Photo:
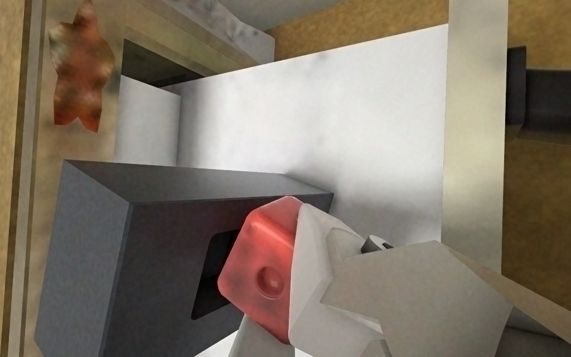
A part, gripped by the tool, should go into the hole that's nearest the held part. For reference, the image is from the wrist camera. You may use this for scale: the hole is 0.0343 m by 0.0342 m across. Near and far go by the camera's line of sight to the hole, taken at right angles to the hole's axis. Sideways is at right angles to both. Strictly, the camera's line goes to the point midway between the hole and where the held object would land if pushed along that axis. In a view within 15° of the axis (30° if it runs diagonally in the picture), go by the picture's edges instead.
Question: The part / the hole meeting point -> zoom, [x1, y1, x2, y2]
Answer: [120, 37, 440, 357]
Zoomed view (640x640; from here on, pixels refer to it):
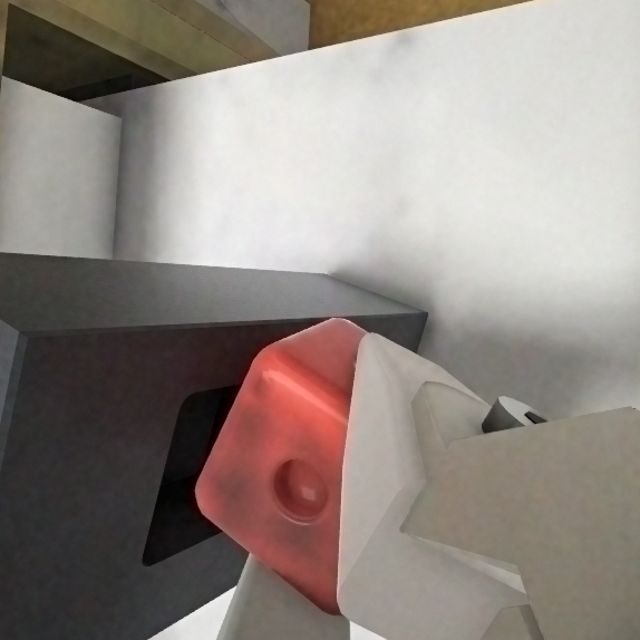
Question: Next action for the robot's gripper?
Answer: Tilt the part's back end 5° up in the image and 16° towards the camera, pivoting on its leading end. Twist it 3° clockwise, as seen from its back end. Move the part 13.9 mm down in the image and 10.0 mm away from the camera. Then guide it straight in.
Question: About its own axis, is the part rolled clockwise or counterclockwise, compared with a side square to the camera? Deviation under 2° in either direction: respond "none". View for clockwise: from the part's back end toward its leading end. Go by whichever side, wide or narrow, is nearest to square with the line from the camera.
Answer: counterclockwise
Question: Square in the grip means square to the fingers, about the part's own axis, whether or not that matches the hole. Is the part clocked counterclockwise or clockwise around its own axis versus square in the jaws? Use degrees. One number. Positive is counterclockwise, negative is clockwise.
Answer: 7
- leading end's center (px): [266, 398]
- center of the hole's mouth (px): [227, 462]
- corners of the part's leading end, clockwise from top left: [255, 343], [336, 311], [274, 436], [181, 503]
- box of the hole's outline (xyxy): [138, 373, 300, 572]
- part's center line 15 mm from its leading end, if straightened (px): [331, 433]
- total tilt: 17°
